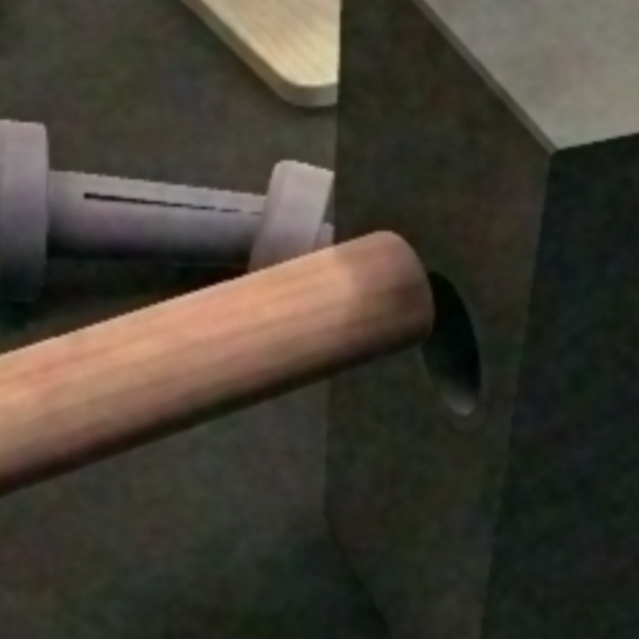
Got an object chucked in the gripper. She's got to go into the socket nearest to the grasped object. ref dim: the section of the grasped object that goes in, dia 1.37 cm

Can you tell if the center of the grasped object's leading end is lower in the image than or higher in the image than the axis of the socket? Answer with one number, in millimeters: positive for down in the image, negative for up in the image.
-8

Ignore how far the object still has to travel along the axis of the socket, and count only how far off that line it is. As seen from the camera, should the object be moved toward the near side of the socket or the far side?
far

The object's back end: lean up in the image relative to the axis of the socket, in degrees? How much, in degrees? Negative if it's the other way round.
-5.2

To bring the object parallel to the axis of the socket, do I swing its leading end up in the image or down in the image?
Down

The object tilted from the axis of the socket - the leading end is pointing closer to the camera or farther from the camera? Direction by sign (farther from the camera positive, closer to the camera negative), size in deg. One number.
0.6
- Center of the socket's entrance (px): x=446, y=343
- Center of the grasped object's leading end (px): x=410, y=285
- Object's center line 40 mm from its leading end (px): x=77, y=400
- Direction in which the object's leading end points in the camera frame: [0.86, -0.35, 0.37]
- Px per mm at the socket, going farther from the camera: 3.2
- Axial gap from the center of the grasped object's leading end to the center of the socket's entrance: 5 mm
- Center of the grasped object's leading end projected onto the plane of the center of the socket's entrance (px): x=449, y=275
